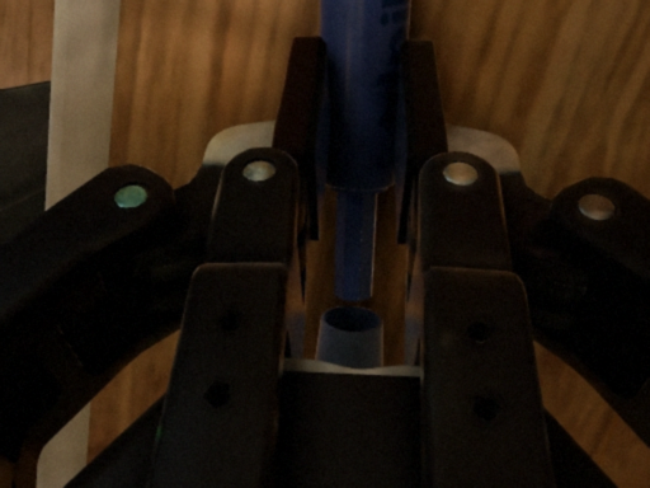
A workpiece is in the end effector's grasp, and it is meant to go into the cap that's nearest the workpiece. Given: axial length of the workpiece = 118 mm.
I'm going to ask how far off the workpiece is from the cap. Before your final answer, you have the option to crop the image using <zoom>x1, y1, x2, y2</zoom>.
<zoom>230, 130, 480, 380</zoom>
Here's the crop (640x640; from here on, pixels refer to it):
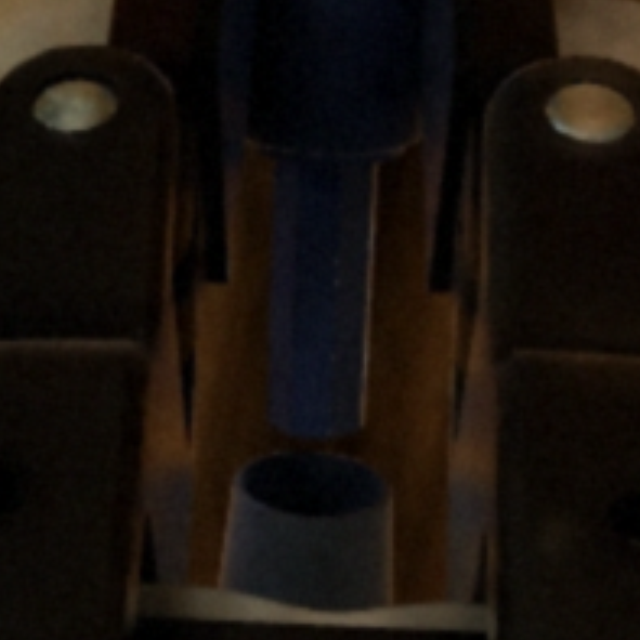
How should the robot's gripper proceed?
Move the workpiece 1.8 mm to the far side. Then slide it straight in.
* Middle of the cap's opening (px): (312, 483)
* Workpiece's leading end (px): (316, 418)
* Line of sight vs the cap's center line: 64°
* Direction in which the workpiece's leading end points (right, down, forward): [-0.02, 0.94, 0.33]
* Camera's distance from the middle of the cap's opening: 14.6 cm
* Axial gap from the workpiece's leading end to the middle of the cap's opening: 7.3 mm
